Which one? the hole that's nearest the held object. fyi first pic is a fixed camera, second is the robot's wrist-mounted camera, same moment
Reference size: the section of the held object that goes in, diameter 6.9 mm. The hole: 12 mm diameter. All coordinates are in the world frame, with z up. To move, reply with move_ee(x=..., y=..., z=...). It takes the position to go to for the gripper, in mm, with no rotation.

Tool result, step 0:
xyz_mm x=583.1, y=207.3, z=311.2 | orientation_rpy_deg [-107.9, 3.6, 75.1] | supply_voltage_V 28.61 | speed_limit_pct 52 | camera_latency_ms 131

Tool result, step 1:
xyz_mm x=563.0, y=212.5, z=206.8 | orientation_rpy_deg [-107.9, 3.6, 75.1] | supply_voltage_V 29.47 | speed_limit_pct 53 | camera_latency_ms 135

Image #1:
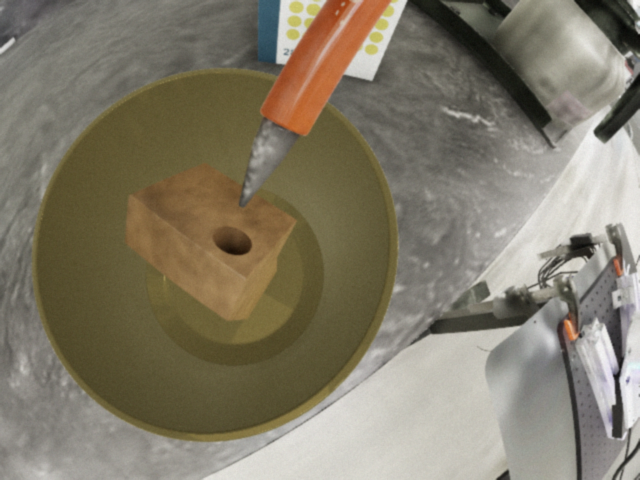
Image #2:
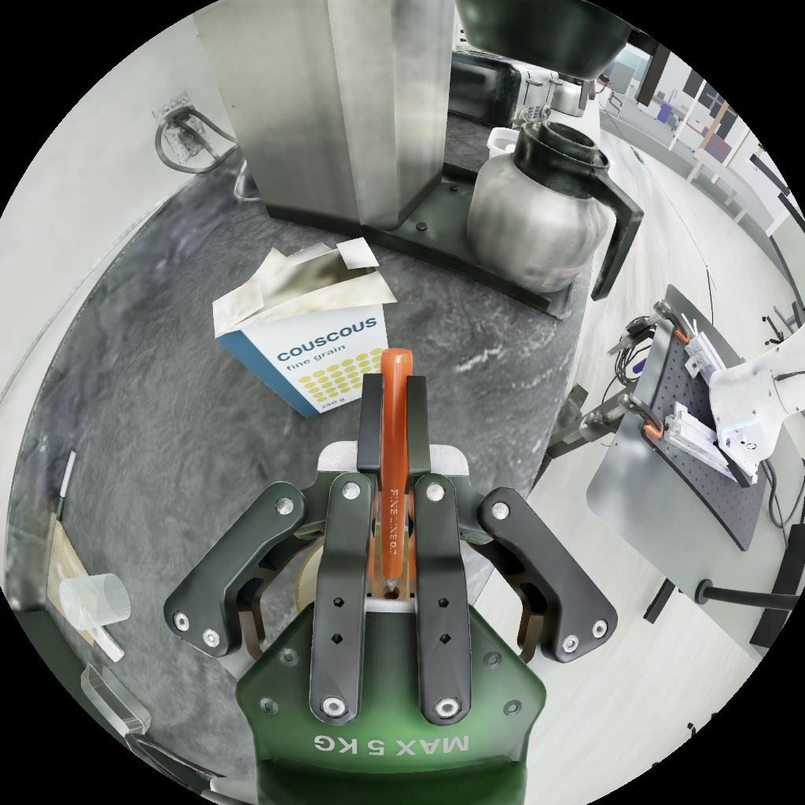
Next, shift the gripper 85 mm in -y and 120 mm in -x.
move_ee(x=443.0, y=127.5, z=206.8)
